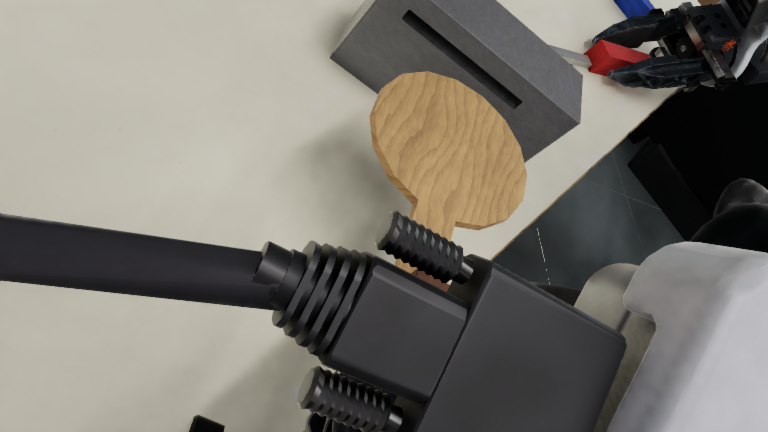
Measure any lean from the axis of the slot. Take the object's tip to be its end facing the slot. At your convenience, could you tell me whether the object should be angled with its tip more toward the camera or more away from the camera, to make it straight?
Away

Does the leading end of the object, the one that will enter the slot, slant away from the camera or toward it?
toward

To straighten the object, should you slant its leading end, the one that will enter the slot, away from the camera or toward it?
away

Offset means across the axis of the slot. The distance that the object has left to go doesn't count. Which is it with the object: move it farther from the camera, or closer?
Move it farther from the camera, 11 mm.

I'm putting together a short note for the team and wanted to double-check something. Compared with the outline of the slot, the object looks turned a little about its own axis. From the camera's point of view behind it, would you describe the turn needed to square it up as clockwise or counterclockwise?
Clockwise

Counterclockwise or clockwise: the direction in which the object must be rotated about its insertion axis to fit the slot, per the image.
clockwise

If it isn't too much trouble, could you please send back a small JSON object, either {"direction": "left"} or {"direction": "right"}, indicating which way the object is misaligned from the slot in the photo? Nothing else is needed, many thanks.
{"direction": "right"}
